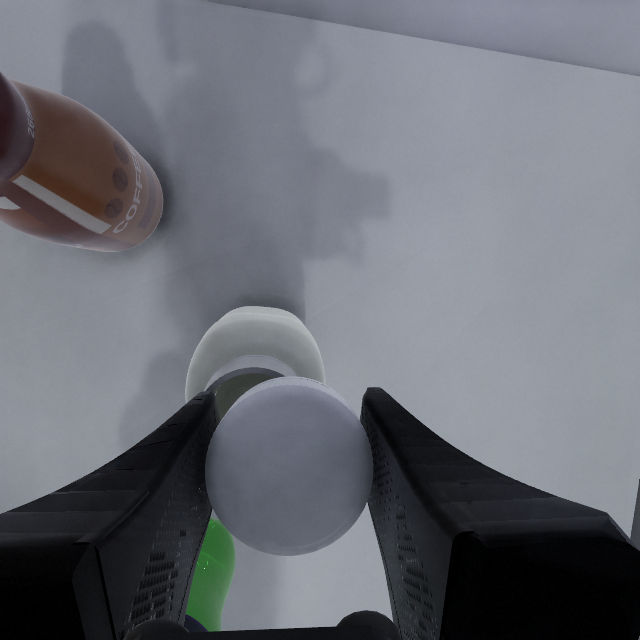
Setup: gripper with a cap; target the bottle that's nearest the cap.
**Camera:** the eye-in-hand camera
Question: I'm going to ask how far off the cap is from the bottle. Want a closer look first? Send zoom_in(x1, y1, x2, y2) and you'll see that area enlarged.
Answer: zoom_in(150, 270, 440, 560)
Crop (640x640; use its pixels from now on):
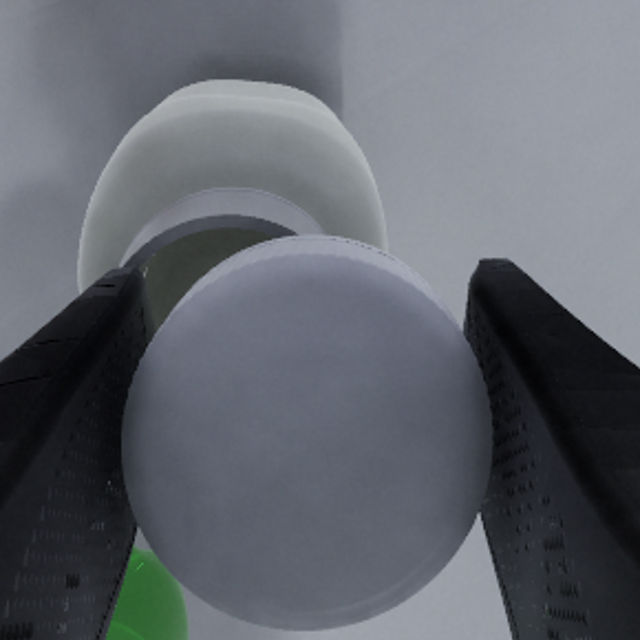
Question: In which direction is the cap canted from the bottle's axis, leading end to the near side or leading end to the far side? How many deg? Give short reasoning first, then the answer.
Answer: If it were straight, the cap would be seen about 22° from end-on
It's seen about 15° from end-on
Its rear end leans 22 - 15 = 7° to the near side, so its leading end points to the far side
So: Far side, 7°
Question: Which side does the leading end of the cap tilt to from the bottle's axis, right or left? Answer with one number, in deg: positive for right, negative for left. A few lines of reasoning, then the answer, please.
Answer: Leading end at x=311, y=398
10 mm back along its center line: x=310, y=423
If it were straight, that would be at x=316, y=433
The difference has a component of 6.1 px left
At about 9.22 px/mm, that's 6.1 / 9.22 = 0.7 mm
Its rear end leans asin(0.7 / 10) = 4° that way, so its leading end points right
So: +4
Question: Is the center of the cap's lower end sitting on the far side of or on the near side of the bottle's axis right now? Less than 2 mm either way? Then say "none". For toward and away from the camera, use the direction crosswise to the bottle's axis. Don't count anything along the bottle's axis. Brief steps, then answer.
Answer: Leading end at x=311, y=398, bottle at x=228, y=341
Gap along the axis ≈ 11.4 mm
Pushed straight on, it lands at x=306, y=365
Its miss has a component of 27.7 px to the far side
Scale that way ≈ 7.5 px/mm
Offset = 27.7 / 7.5 = 3.7 mm
So: Far side
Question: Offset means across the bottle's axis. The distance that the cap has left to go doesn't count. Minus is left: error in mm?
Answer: 10.1 mm
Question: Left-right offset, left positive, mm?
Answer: -10.1 mm
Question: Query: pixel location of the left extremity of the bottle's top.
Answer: x=94, y=348
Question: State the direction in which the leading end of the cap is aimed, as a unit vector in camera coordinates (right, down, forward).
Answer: [-0.05, 0.03, 1.00]
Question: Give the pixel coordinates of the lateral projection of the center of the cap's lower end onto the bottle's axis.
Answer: x=224, y=373
